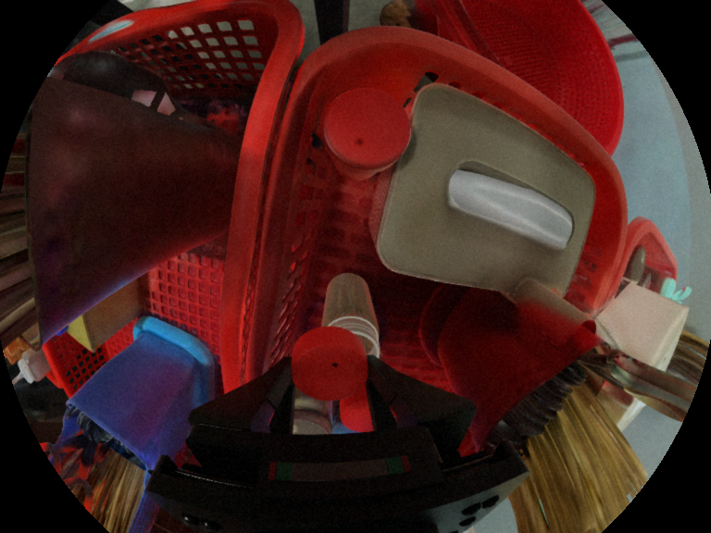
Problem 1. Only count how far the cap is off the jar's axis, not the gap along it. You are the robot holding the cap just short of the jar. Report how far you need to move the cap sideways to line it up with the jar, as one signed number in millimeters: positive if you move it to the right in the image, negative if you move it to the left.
+13.0 mm
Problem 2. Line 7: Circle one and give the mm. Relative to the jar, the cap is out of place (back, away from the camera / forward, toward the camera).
Forward, toward the camera, 1.8 mm
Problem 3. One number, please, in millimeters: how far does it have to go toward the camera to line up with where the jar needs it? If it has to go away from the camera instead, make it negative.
-1.8 mm
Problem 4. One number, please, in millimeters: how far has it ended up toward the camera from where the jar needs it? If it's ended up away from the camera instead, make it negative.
+1.8 mm
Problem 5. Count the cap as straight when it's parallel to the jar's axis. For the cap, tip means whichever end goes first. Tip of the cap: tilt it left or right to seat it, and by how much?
Right by 4°
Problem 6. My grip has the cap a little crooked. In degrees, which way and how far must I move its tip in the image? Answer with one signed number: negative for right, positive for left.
-4°
